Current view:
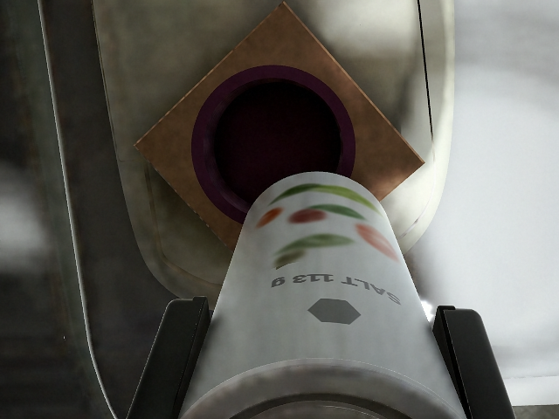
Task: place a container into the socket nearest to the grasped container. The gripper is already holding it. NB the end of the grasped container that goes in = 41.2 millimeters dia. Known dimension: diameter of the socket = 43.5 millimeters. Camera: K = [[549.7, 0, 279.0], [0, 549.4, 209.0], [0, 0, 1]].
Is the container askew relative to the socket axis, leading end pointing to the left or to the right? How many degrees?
left, 0.8°

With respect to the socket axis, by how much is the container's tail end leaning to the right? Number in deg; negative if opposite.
0.8

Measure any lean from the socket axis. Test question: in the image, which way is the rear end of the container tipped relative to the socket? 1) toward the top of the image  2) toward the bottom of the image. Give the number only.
2

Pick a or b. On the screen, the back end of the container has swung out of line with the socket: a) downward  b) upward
a

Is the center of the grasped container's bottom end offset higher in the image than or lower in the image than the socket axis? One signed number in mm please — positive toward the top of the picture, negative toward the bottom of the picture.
-24.7

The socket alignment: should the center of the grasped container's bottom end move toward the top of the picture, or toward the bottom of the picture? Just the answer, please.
up

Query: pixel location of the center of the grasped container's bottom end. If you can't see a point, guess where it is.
(316, 244)

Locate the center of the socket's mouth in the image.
(272, 149)

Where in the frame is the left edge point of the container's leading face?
(241, 243)

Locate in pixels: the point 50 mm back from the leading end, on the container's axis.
(318, 345)

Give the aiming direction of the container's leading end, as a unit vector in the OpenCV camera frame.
[0.05, -0.32, 0.95]

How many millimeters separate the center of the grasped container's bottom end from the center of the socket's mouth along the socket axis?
Hard to tell from nearly end-on: roughly 11 to 29 mm. A side view would settle it.

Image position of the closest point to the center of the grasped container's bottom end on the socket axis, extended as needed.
(265, 153)

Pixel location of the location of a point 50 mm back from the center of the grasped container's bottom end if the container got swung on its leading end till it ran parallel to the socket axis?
(314, 302)

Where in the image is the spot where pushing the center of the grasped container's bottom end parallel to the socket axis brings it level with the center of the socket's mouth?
(316, 228)
